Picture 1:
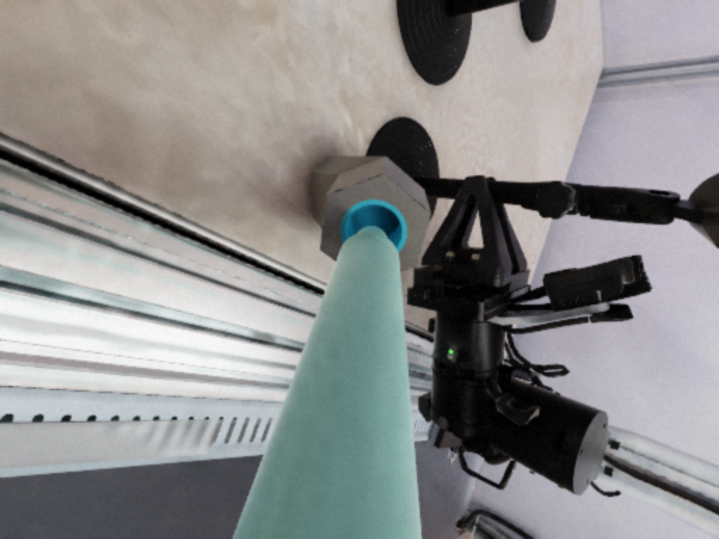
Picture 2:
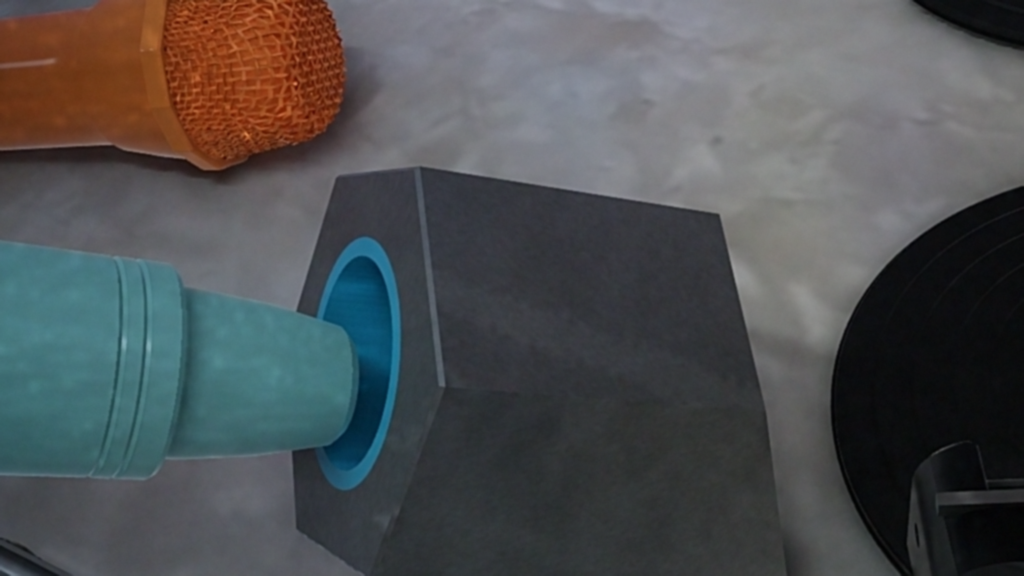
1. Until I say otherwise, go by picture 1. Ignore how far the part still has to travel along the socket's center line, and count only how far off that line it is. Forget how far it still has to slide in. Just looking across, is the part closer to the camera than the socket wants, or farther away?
farther away
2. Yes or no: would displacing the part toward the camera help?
Yes
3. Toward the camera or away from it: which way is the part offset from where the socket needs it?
Away
